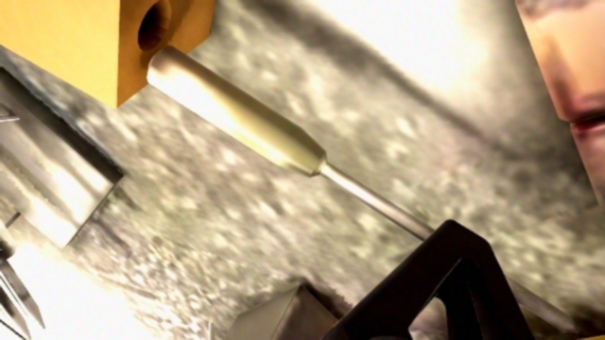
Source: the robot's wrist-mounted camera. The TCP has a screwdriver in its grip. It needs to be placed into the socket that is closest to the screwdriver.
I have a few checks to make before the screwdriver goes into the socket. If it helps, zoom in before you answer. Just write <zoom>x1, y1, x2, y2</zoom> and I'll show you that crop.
<zoom>60, 0, 260, 200</zoom>
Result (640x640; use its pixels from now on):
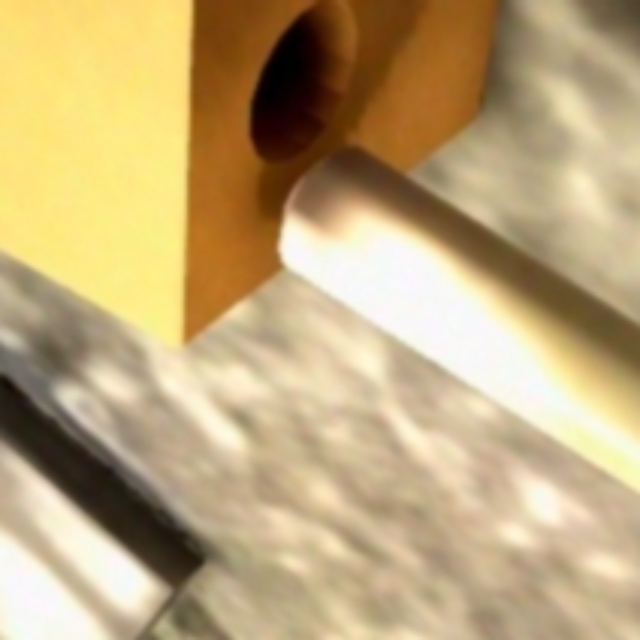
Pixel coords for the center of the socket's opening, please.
(305, 83)
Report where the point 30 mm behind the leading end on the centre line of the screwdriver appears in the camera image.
(561, 358)
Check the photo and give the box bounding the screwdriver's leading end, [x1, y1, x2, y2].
[267, 141, 349, 252]
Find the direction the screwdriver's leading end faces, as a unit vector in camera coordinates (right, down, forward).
[-0.84, -0.54, 0.07]
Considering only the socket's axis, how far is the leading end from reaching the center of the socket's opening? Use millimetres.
3.0 mm
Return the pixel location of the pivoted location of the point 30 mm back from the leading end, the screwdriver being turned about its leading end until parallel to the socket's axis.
(570, 341)
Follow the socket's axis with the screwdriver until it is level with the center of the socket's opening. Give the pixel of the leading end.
(283, 182)
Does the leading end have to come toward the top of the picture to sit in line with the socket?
yes
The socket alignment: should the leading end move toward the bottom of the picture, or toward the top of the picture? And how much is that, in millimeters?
up, 9.5 mm
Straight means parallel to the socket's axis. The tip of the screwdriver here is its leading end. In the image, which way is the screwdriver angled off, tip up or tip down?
Tip up
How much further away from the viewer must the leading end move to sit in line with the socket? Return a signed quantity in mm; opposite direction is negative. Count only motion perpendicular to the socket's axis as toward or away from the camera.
-5.3
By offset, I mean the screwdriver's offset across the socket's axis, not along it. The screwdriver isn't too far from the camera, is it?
Yes, it is.
